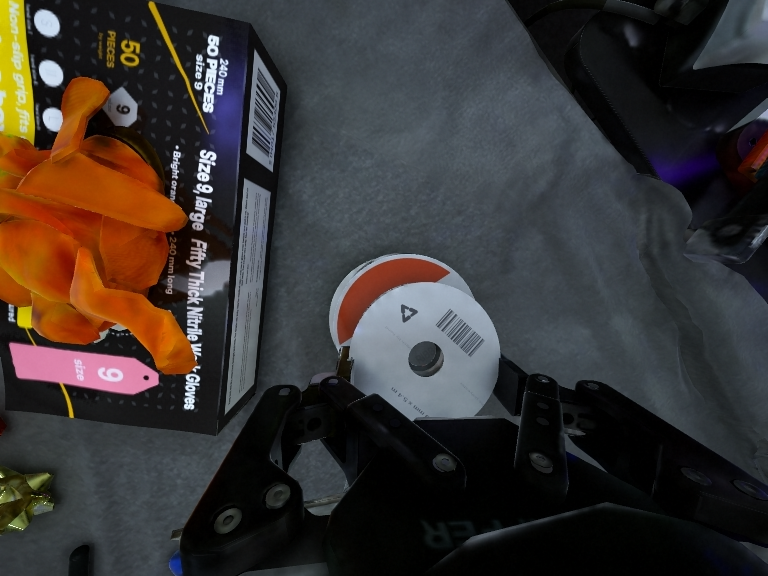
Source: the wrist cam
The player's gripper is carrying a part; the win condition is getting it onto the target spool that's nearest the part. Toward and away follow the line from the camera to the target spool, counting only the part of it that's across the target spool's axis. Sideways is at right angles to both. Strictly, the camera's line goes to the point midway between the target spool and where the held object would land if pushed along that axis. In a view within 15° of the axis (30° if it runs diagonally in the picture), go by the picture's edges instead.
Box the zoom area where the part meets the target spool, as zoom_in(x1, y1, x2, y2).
zoom_in(240, 190, 530, 480)
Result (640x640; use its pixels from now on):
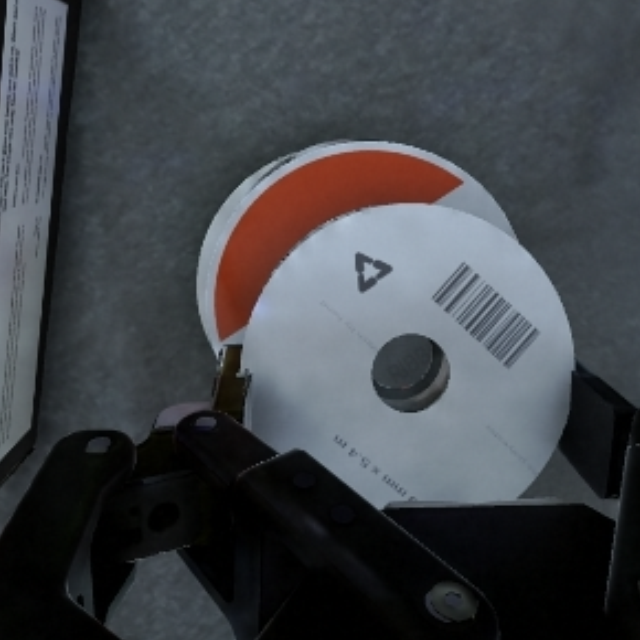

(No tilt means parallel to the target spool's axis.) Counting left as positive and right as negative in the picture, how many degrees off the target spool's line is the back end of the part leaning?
-5°

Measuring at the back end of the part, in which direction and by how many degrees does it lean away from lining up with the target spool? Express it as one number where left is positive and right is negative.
-5°

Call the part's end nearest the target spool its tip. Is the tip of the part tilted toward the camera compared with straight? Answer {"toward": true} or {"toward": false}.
{"toward": false}

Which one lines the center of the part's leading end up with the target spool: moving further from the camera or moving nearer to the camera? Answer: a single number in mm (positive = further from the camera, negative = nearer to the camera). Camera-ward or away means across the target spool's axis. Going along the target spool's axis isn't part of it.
-10.1

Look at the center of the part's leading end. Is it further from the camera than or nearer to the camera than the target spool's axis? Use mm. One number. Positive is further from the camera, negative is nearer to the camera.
10.1
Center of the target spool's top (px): (368, 304)
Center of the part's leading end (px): (396, 353)
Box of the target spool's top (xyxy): [205, 141, 527, 454]
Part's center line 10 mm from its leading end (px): (404, 362)
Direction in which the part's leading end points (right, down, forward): [-0.07, -0.01, 1.00]
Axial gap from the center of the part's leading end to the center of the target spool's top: 17.7 mm
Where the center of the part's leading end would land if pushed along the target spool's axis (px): (386, 330)
